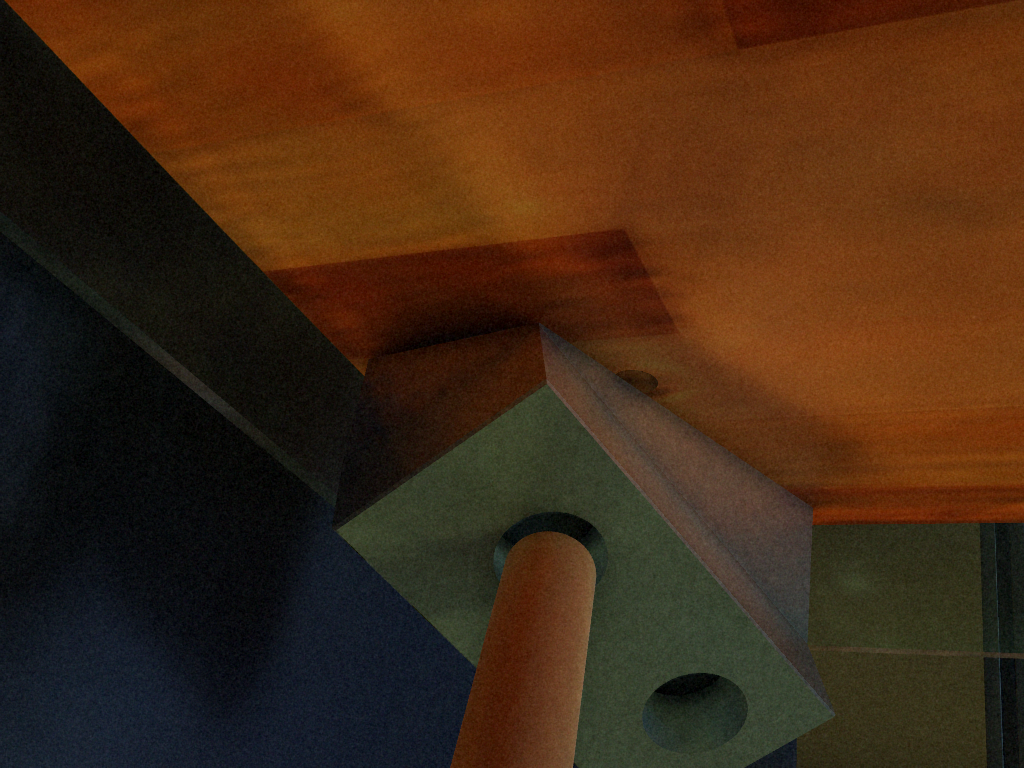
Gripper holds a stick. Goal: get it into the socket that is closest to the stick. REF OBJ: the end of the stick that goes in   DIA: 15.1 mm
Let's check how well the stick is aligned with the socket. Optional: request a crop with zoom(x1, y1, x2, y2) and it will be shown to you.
zoom(370, 398, 740, 768)
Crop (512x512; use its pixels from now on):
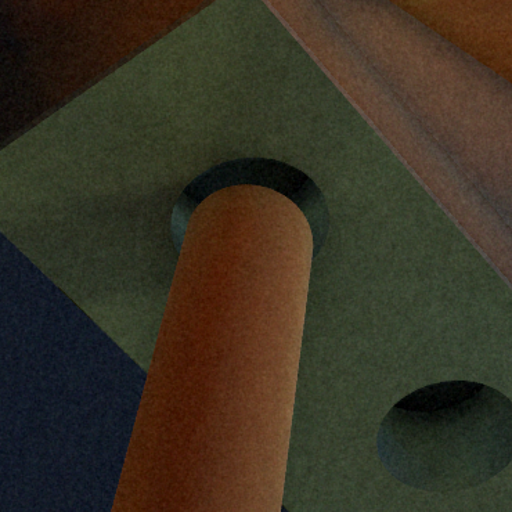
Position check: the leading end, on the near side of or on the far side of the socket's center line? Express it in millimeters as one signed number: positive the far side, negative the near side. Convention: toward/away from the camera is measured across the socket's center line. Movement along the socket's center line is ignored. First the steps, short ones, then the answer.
Leading end at (249, 239), socket at (250, 224)
Gap along the axis ≈ 3.6 mm
Pushed straight in, it lands at (247, 221)
Its miss has a component of 2.6 px to the near side
Scale that way ≈ 6.86 px/mm
Offset = 2.6 / 6.86 = 0.4 mm
=> -0.4
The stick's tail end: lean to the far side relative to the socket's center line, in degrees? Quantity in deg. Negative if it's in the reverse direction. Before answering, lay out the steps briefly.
Leading end at (249, 239)
30 mm back along its center line: (222, 389)
If it were straight, that would be at (269, 416)
The difference has a component of 28.6 px to the near side
At about 7.63 px/mm, that's 28.6 / 7.63 = 3.7 mm
Its tail end leans asin(3.7 / 30) = 7° that way, so its leading end points to the far side
=> -7
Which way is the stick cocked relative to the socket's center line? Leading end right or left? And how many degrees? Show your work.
Leading end at (249, 239)
30 mm back along its center line: (222, 389)
If it were straight, that would be at (269, 416)
The difference has a component of 43.0 px left
At about 9.91 px/mm, that's 43.0 / 9.91 = 4.3 mm
Its tail end leans asin(4.3 / 30) = 8° that way, so its leading end points right
=> 8 deg right
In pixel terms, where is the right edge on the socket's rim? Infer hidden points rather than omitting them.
(329, 215)
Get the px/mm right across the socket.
8.4
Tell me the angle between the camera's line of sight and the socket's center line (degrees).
36
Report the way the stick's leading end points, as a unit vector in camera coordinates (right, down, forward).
[0.12, -0.36, 0.93]
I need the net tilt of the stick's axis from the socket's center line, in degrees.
11
